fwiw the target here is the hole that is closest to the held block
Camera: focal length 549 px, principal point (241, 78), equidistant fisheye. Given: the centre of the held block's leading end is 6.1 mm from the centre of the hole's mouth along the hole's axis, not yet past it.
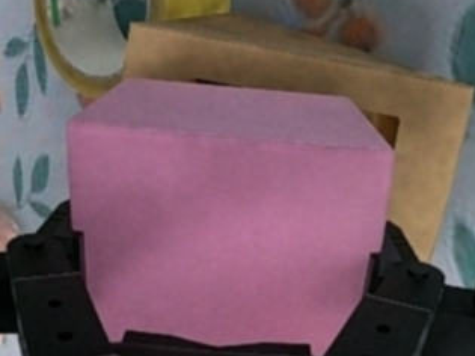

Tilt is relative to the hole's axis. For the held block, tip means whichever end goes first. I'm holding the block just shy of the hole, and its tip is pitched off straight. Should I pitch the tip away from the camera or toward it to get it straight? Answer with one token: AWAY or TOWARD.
AWAY
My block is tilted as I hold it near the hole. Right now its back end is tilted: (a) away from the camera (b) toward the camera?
a
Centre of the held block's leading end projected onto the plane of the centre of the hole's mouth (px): (232, 184)
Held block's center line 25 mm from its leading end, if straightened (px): (230, 216)
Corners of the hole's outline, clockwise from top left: (190, 77), (405, 116), (356, 304), (158, 274)
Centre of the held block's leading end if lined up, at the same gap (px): (280, 206)
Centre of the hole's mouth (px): (279, 200)
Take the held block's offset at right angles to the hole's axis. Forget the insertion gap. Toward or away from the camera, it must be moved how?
Away from the camera
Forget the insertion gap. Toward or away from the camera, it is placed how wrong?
Too much toward the camera
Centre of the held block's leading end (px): (231, 189)
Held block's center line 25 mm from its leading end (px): (228, 222)
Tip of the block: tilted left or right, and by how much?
Right by 2°
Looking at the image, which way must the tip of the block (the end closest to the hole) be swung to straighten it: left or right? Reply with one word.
left
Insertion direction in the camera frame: [0.00, -0.11, 0.99]
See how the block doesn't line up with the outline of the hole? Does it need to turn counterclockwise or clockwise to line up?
clockwise
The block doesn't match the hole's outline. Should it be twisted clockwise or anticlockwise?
clockwise
